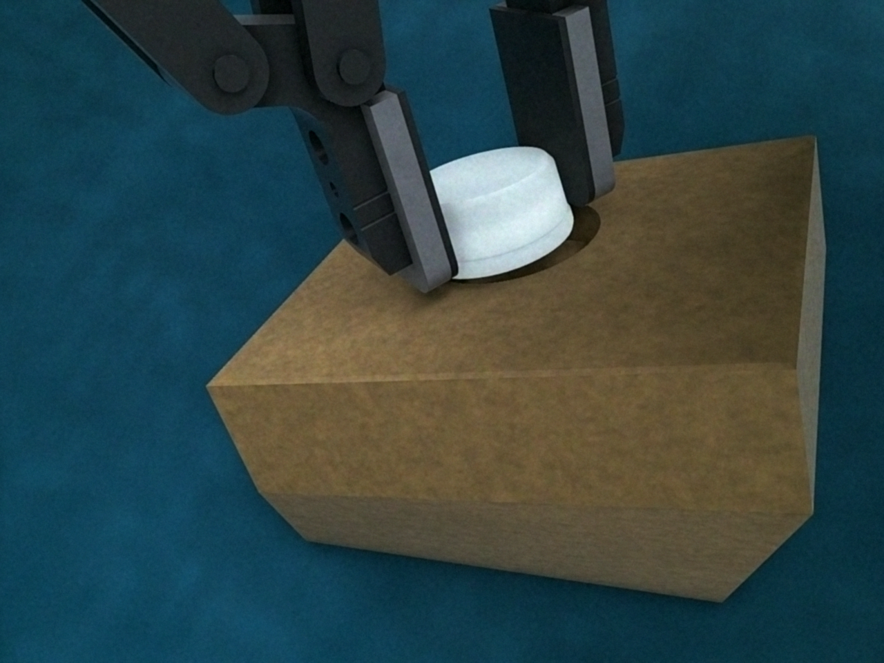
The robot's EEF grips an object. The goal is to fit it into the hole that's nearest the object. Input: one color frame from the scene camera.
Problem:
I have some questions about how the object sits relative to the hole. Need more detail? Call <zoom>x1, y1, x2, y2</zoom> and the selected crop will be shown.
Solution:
<zoom>370, 40, 690, 360</zoom>
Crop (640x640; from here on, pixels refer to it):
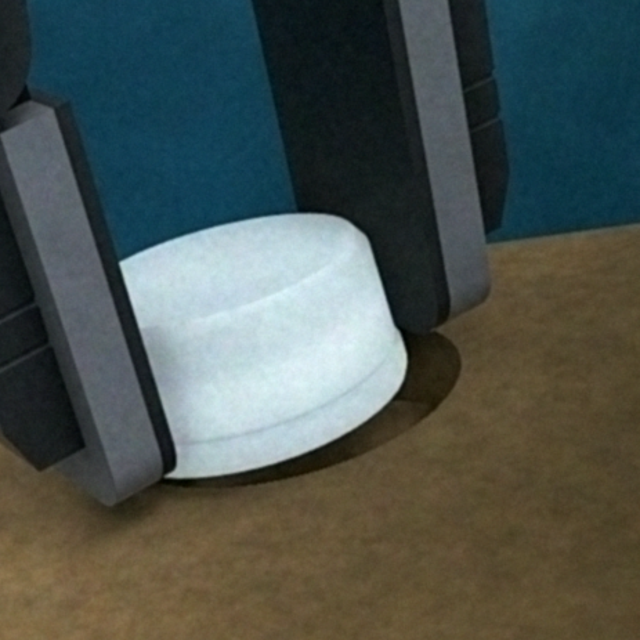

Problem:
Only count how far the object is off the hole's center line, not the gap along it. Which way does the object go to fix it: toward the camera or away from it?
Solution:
Away from the camera, 3.1 mm.

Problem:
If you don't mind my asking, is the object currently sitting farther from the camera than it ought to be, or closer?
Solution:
closer

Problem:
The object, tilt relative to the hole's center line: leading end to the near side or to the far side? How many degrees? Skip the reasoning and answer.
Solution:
0°

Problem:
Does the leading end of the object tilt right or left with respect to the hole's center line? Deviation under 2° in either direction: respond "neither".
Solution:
neither

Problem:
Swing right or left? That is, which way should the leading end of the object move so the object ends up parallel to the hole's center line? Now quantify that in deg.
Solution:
1° left

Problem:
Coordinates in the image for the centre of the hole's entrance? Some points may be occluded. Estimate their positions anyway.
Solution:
[286, 399]

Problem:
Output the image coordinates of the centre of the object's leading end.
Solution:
[257, 405]

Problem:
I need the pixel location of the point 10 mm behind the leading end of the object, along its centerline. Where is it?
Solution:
[229, 315]

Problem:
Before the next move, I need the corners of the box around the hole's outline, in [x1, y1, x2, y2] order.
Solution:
[119, 320, 461, 488]

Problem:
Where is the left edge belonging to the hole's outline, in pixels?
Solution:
[118, 447]

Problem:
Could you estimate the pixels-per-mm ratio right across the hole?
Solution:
9.9

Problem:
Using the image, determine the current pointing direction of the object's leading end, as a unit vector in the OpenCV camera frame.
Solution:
[0.30, 0.83, 0.47]

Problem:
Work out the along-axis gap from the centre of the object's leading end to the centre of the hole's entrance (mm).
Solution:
1.5

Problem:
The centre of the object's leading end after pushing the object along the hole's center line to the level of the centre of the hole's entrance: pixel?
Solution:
[261, 419]

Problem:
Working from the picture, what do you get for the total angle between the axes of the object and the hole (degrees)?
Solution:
1
